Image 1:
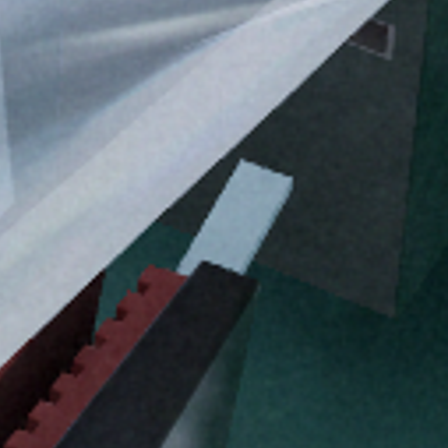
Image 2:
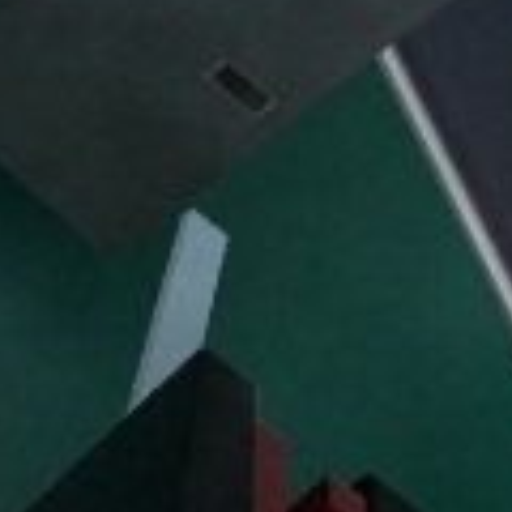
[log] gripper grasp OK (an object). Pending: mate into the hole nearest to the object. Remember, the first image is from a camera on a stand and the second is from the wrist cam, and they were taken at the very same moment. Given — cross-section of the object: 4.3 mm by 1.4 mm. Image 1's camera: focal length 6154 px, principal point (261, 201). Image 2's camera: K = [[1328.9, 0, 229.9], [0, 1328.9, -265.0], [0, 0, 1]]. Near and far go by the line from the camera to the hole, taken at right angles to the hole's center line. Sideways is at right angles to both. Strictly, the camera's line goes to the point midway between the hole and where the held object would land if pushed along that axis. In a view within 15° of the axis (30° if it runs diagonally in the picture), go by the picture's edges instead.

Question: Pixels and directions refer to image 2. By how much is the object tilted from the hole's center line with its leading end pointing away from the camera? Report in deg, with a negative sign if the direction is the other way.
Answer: -1
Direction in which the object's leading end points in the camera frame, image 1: [0.37, -0.64, 0.67]
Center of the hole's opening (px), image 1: (352, 27)
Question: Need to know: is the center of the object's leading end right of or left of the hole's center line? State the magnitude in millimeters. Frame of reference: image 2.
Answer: 1.7 mm right
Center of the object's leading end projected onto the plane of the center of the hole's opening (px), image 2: (255, 95)
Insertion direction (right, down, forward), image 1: [0.45, -0.63, 0.63]
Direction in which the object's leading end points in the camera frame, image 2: [0.18, -0.44, 0.88]
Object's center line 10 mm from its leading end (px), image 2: (180, 317)
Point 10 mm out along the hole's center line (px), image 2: (213, 154)
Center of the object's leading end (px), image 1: (266, 175)
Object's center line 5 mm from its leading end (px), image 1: (241, 217)
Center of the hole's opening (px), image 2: (240, 88)
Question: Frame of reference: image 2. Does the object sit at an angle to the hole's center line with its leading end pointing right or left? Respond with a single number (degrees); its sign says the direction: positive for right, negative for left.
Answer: -5
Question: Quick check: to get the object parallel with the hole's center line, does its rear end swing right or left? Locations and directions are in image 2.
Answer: Left
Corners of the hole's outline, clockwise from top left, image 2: (209, 77), (228, 61), (272, 99), (252, 115)
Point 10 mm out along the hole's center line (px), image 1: (296, 106)
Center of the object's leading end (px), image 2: (204, 226)
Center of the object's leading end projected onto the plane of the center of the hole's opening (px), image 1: (370, 29)
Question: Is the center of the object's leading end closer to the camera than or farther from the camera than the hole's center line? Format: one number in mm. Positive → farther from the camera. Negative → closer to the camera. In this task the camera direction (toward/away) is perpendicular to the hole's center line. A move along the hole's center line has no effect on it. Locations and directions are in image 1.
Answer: -1.1
